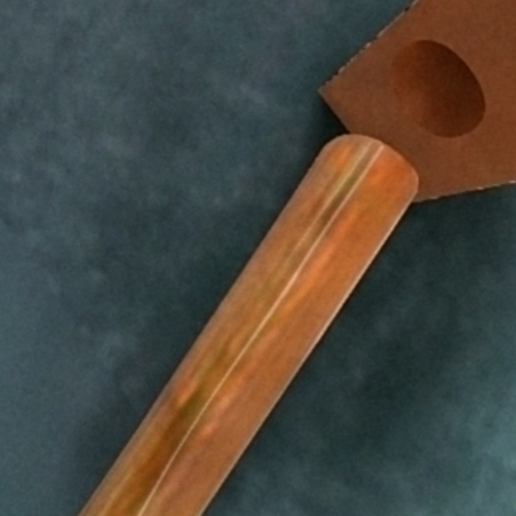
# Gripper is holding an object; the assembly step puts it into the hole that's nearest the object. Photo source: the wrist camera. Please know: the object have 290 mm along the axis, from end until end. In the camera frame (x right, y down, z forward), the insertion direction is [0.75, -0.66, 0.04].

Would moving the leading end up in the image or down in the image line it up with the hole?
up
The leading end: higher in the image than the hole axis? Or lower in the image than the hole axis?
lower
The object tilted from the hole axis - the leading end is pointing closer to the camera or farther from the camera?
farther
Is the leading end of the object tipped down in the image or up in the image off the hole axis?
up
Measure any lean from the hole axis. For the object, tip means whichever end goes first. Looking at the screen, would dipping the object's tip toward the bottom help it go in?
Yes
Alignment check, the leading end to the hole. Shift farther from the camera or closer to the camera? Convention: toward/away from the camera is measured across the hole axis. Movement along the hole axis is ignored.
closer
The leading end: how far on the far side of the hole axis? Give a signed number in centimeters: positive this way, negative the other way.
0.4
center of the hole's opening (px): x=434, y=92
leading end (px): x=371, y=165
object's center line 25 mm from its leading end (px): x=308, y=260
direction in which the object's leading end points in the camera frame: [0.55, -0.83, 0.07]
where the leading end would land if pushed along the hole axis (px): x=435, y=109
